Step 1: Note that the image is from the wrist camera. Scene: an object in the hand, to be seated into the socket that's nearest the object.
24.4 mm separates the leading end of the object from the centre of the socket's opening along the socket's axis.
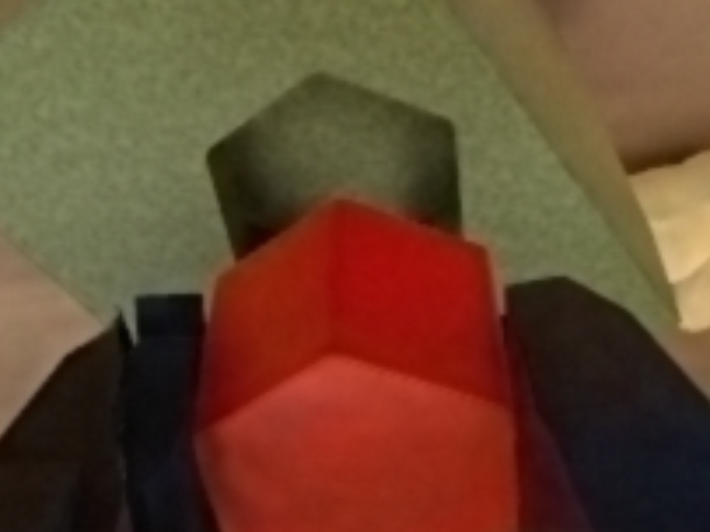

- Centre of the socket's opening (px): [338, 199]
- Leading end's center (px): [360, 324]
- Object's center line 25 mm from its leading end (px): [359, 480]
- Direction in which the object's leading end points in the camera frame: [0.02, -0.68, 0.74]
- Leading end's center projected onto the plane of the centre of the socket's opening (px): [360, 211]

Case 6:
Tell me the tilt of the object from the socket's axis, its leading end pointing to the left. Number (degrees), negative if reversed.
0.2
